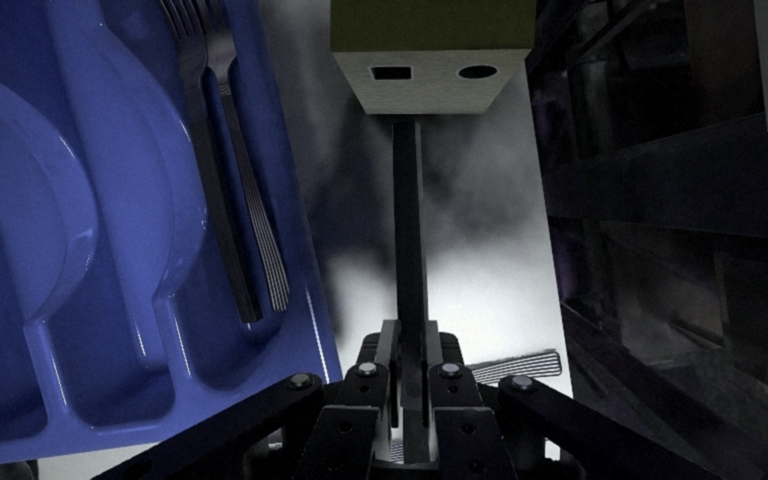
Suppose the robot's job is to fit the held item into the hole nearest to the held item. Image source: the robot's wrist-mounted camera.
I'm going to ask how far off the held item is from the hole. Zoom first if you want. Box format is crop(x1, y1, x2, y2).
crop(330, 20, 480, 170)
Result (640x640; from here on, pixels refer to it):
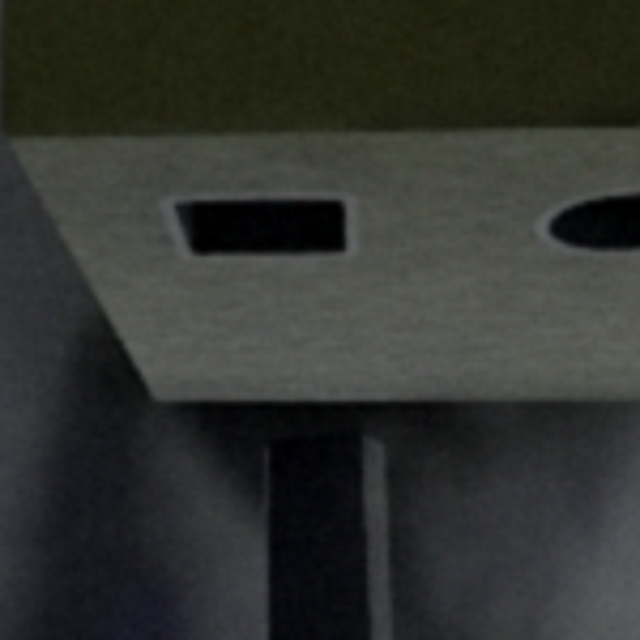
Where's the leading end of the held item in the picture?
(325, 442)
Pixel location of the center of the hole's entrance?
(263, 228)
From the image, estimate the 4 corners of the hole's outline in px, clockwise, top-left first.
(172, 200), (344, 197), (346, 253), (191, 255)
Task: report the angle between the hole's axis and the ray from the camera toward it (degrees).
71°
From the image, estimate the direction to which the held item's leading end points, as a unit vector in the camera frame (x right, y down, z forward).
[-0.05, -0.99, -0.14]
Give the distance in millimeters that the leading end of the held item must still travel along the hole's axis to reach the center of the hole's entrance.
18 mm
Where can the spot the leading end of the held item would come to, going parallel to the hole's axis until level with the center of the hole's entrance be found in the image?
(330, 228)
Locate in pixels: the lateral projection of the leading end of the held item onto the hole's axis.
(259, 442)
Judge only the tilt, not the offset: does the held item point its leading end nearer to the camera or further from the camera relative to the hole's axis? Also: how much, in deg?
Nearer, 2°
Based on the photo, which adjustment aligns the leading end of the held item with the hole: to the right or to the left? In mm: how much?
Left, 6 mm
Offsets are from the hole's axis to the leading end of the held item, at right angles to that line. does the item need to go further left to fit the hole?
yes
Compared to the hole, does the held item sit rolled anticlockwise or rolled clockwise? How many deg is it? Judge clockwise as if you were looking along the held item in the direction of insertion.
Anticlockwise, 15°
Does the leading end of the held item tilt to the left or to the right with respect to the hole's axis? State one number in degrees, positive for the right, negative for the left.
-4
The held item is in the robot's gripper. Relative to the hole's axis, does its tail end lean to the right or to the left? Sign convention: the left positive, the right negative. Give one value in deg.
-4
